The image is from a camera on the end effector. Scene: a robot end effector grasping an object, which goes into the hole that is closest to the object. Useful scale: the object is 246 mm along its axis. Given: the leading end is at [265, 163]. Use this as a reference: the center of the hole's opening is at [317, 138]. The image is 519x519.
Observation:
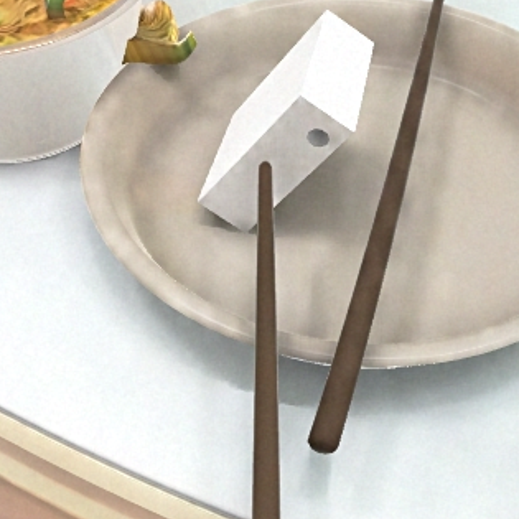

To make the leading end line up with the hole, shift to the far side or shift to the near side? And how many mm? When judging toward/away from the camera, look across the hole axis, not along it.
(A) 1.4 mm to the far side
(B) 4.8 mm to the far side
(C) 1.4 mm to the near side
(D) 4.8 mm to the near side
D
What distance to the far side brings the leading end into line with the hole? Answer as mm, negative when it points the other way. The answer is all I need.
-4.8
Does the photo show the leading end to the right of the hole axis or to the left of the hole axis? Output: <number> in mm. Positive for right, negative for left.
-12.8
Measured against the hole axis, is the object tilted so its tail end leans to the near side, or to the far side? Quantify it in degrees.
5° to the far side
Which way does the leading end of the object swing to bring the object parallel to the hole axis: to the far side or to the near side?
far side
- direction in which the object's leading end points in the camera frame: [0.02, -0.67, 0.74]
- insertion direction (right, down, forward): [0.24, -0.55, 0.80]
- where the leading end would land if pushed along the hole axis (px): [274, 137]
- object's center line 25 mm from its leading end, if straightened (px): [244, 222]
